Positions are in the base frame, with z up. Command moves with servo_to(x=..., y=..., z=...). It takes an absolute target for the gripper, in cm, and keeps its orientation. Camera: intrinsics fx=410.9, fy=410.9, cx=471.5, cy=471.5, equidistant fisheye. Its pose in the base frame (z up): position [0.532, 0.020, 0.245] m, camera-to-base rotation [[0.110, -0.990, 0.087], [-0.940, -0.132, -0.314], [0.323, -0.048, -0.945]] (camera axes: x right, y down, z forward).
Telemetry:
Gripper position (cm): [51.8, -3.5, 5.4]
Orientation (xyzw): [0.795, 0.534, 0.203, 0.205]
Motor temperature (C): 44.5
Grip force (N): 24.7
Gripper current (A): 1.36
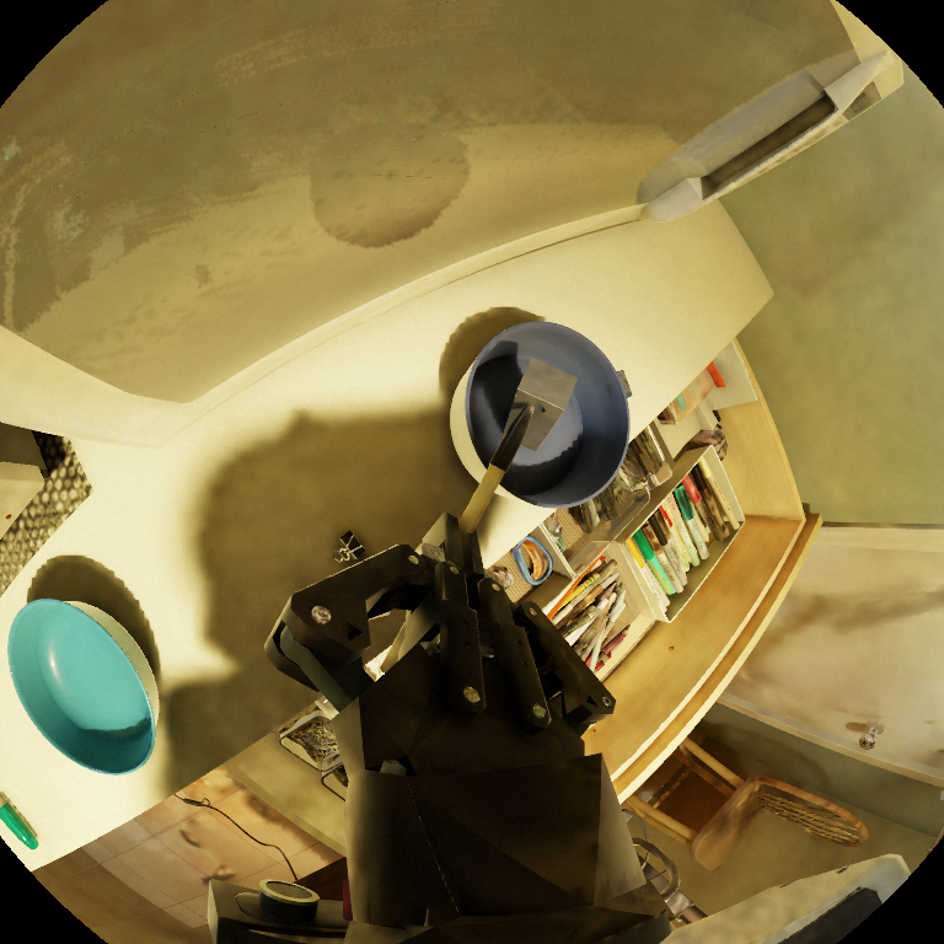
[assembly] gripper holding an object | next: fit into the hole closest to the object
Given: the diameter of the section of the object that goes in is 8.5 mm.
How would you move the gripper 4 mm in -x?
servo_to(x=51.4, y=-3.5, z=5.4)
